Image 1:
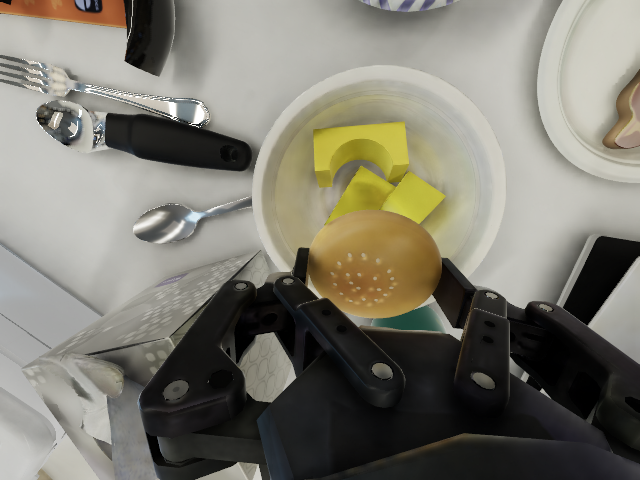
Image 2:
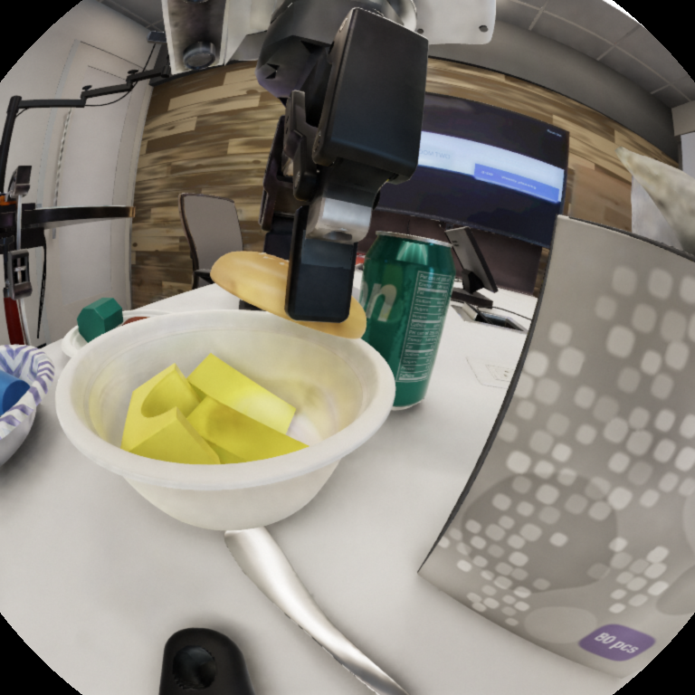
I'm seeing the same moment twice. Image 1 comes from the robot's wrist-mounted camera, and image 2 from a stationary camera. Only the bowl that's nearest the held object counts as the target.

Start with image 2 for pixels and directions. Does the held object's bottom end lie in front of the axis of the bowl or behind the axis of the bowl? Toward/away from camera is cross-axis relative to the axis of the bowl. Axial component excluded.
behind

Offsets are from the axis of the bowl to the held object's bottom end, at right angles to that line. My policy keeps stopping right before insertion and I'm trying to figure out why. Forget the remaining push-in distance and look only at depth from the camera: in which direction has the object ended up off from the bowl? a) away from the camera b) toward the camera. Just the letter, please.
a

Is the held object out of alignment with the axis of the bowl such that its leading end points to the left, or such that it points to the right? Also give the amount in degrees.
left, 19°

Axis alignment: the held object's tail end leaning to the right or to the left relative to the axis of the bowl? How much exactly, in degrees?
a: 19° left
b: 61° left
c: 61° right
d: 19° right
d

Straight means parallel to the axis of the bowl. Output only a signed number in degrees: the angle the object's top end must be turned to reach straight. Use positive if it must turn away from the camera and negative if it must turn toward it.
-4

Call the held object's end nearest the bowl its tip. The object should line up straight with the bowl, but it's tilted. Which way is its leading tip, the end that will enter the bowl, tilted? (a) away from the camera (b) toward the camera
b

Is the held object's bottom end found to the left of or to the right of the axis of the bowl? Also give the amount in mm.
right, 28.9 mm
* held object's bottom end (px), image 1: [371, 264]
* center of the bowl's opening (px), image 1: [370, 206]
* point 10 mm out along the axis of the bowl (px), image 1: [370, 209]
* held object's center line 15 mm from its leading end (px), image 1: [371, 283]
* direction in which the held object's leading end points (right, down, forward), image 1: [0.14, -0.61, 0.78]
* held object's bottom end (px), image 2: [286, 305]
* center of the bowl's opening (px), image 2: [222, 354]
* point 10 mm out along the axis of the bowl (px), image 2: [221, 333]
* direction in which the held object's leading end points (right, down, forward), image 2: [-0.42, 0.89, 0.18]
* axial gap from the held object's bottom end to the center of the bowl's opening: 21.9 mm
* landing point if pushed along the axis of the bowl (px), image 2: [283, 349]
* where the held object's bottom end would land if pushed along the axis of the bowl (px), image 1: [371, 251]

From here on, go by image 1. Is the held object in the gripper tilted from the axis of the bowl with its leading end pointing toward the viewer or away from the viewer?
toward

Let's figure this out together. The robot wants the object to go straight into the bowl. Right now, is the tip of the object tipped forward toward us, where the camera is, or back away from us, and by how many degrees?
Forward toward us, 20 degrees.
